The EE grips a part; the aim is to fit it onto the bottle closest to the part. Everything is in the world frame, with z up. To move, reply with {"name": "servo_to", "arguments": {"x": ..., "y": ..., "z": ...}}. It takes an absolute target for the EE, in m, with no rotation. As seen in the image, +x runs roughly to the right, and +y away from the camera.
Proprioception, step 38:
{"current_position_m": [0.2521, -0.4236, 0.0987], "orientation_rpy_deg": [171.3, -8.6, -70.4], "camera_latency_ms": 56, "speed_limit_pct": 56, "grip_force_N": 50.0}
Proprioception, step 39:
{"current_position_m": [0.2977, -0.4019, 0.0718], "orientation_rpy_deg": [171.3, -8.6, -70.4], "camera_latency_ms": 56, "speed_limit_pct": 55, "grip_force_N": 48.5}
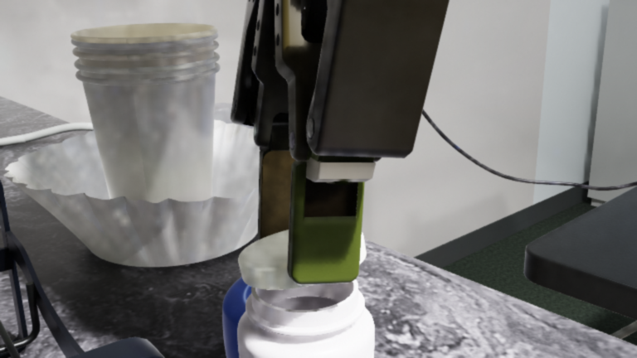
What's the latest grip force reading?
48.5 N

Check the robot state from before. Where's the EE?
[0.2977, -0.4019, 0.0718]
